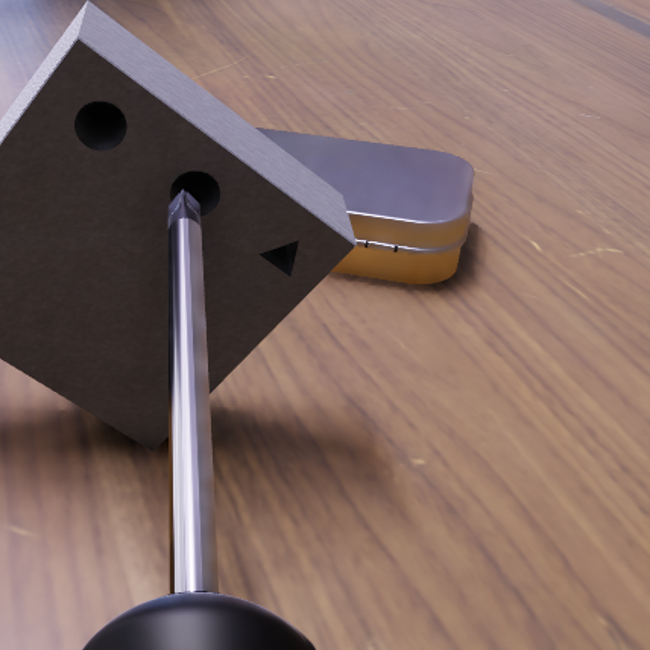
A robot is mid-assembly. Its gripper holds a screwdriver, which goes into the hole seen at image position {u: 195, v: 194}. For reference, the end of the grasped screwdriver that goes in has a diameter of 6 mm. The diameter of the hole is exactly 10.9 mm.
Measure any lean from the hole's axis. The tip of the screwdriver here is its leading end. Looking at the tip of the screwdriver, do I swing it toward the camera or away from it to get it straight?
Away
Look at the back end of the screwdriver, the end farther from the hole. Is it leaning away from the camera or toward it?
Away
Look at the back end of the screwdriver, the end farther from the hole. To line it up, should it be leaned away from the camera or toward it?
Toward it
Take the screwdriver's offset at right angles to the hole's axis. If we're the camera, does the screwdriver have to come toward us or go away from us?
away from us
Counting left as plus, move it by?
-2 mm
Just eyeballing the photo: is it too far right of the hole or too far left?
It's too far left.
